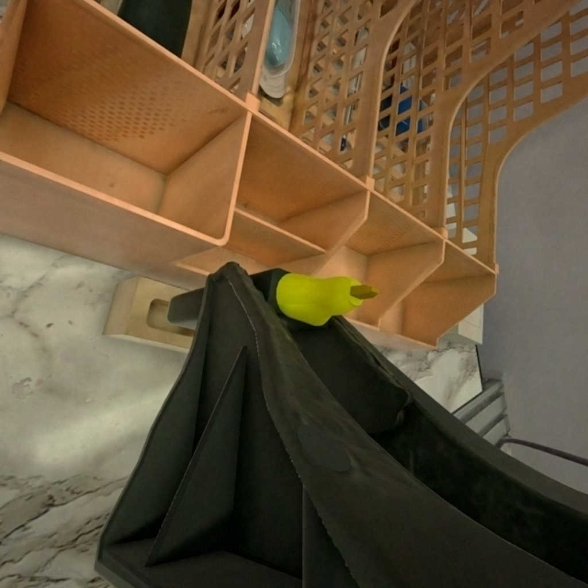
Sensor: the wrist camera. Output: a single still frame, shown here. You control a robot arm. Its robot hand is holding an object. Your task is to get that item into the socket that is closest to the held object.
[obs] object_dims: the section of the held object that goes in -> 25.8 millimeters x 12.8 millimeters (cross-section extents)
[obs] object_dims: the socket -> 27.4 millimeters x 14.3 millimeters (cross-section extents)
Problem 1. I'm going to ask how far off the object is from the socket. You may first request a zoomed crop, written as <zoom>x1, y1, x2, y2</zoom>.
<zoom>100, 160, 400, 460</zoom>
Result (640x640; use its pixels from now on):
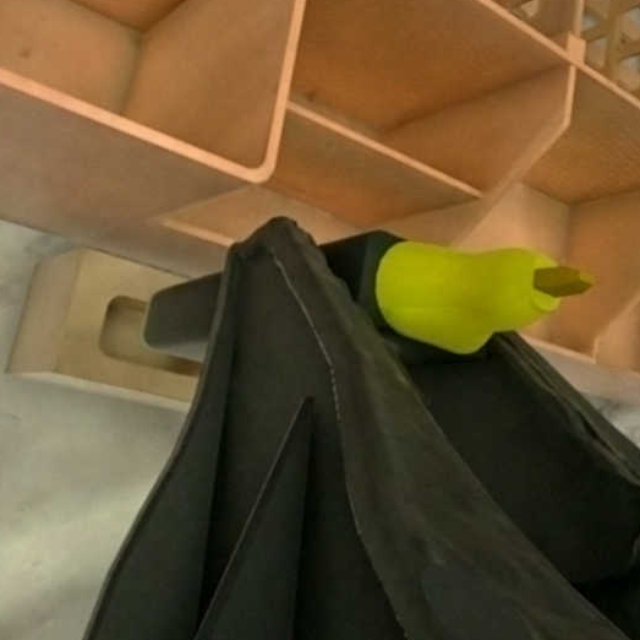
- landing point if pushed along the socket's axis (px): (148, 337)
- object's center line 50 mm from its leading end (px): (338, 312)
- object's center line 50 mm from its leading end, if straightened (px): (338, 316)
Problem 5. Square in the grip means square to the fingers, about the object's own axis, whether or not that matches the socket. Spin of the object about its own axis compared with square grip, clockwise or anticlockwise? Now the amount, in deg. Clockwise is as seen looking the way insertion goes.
clockwise, 1 deg
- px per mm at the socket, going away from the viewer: 4.1
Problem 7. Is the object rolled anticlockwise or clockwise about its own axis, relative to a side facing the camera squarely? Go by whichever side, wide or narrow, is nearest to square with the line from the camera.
clockwise
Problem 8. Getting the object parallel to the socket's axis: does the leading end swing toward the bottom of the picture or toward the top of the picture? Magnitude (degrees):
up, 1 deg
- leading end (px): (197, 332)
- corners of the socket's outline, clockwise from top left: (110, 291), (219, 322), (206, 380), (94, 354)
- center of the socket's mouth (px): (160, 337)
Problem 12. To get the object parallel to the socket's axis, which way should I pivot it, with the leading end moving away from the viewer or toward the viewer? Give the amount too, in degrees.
0 deg
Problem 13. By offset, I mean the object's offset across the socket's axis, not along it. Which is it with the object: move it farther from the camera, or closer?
Move it farther from the camera, 2.8 mm.
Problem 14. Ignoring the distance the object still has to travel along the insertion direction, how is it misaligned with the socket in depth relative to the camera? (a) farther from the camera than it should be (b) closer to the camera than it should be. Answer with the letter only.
b
